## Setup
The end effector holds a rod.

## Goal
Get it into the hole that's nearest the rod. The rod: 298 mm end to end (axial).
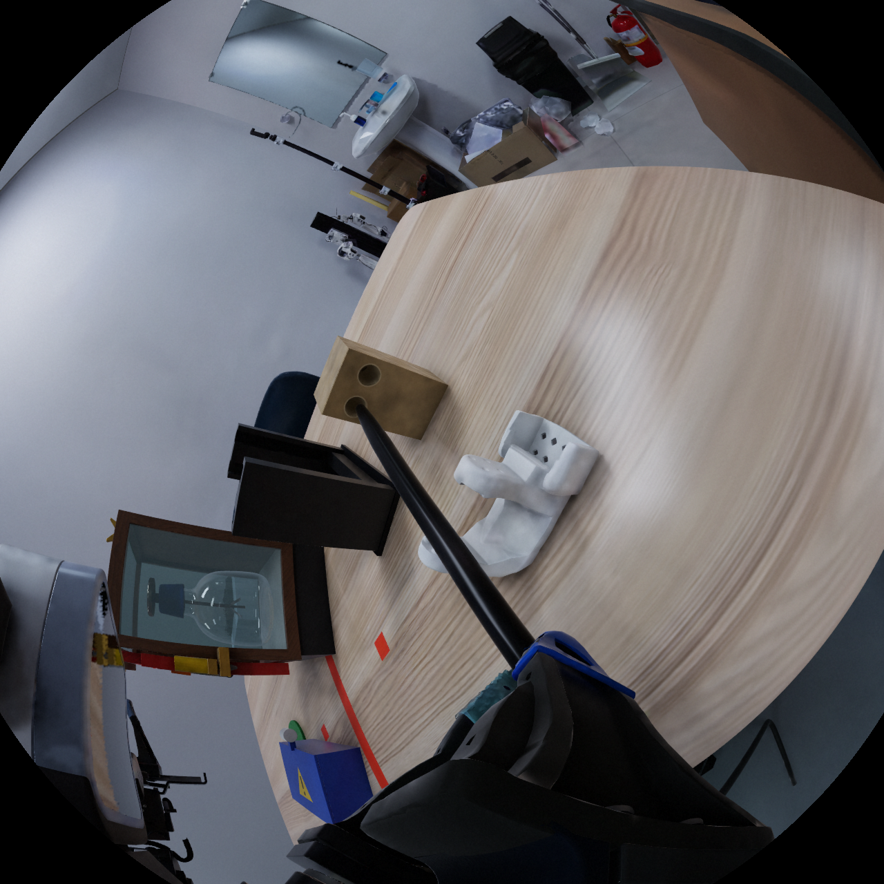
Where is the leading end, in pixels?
[359, 407]
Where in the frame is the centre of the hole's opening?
[355, 407]
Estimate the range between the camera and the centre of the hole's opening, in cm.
25.9 cm
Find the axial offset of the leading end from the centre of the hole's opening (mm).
8.8 mm
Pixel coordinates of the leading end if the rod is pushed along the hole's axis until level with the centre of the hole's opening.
[356, 402]
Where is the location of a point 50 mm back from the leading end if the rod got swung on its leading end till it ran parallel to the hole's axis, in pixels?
[382, 442]
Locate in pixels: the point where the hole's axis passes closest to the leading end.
[358, 412]
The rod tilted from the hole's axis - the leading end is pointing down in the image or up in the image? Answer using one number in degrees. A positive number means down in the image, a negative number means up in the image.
1
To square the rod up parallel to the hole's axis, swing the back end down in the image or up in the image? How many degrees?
down, 1 degree
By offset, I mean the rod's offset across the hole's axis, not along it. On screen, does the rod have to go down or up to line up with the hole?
Down
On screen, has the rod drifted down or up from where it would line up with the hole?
Up
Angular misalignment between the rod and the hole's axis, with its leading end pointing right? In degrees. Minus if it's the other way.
1
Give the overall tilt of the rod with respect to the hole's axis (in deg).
1 degree
